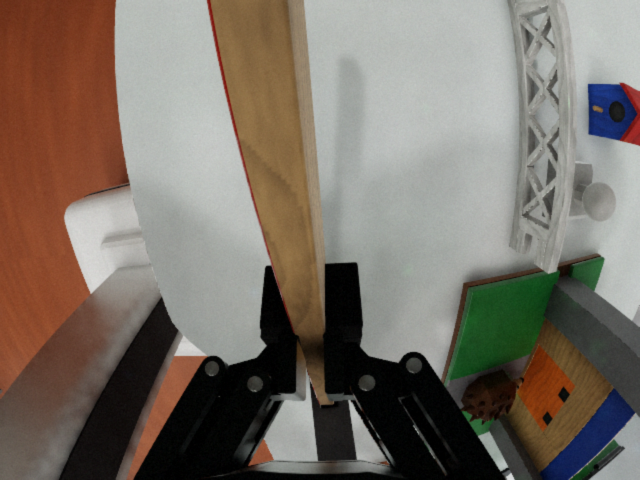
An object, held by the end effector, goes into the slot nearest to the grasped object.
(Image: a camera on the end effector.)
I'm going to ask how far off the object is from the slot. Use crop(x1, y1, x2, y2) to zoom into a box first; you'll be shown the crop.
crop(260, 290, 420, 450)
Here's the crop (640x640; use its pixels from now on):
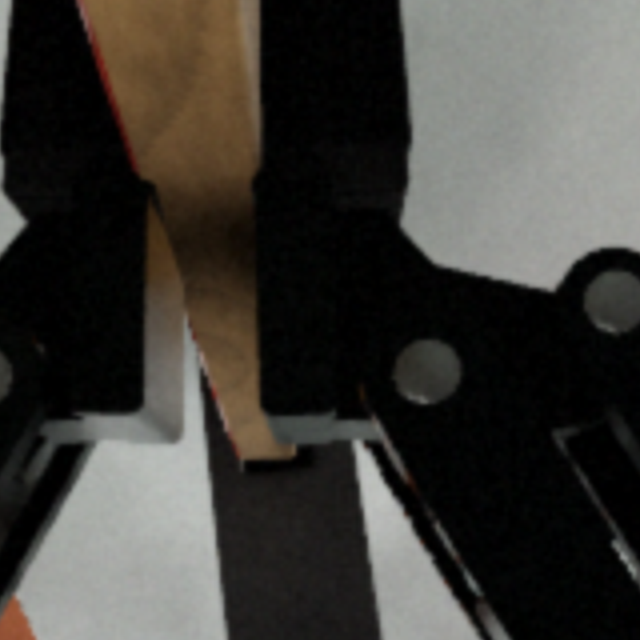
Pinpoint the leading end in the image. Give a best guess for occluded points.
(266, 365)
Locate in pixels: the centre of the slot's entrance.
(267, 371)
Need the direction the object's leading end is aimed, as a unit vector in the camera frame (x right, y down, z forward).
[0.06, 0.68, 0.73]
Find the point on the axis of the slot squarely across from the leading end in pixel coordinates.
(266, 367)
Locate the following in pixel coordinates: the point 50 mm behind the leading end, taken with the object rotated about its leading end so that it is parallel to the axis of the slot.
(251, 243)
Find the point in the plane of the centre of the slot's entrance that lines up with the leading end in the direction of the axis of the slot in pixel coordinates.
(266, 369)
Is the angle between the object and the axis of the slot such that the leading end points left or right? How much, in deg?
right, 1 degree
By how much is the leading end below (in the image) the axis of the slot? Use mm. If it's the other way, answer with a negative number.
-0.3
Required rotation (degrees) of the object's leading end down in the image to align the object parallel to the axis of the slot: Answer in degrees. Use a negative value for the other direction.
-3
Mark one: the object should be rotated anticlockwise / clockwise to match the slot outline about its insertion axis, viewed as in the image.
anticlockwise
